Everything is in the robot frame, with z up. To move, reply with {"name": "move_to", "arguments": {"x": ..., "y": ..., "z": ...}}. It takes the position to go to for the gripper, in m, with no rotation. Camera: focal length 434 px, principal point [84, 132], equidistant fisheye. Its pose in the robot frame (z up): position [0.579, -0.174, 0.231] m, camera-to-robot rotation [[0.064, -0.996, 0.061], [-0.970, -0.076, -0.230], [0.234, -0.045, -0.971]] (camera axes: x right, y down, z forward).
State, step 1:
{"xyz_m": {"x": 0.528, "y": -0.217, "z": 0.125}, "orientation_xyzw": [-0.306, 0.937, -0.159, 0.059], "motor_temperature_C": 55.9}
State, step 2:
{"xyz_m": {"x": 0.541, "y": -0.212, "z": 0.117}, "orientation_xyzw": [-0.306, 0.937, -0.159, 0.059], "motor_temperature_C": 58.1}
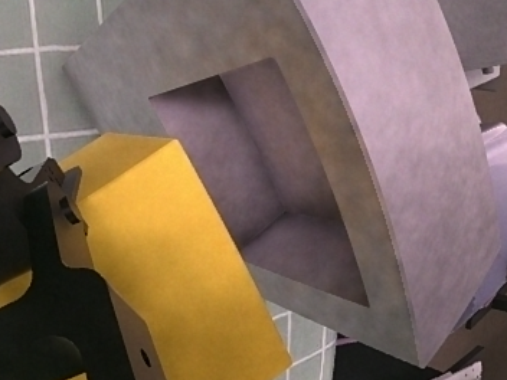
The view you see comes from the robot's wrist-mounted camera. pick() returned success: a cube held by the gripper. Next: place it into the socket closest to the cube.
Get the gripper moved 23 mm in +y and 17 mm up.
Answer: {"name": "move_to", "arguments": {"x": 0.541, "y": -0.189, "z": 0.134}}
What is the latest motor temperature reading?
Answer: 58.1 C
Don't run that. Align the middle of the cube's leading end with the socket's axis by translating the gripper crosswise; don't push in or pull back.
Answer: {"name": "move_to", "arguments": {"x": 0.544, "y": -0.210, "z": 0.123}}
